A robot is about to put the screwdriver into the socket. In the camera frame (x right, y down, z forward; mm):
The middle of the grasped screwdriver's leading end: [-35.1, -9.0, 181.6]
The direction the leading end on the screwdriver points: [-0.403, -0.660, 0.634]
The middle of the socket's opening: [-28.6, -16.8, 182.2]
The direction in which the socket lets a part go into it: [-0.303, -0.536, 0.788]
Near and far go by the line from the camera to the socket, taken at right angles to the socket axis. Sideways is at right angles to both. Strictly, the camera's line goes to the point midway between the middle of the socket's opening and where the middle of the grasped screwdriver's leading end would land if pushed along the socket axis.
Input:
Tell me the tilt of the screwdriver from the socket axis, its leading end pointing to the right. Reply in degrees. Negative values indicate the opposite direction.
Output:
-4
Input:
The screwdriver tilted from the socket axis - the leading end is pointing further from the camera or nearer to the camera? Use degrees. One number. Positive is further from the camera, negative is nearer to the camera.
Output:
-12
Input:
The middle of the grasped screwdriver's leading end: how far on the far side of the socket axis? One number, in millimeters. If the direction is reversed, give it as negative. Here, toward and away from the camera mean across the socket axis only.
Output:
4.6
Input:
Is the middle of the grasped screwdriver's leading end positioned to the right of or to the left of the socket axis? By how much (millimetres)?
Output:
left, 8.7 mm
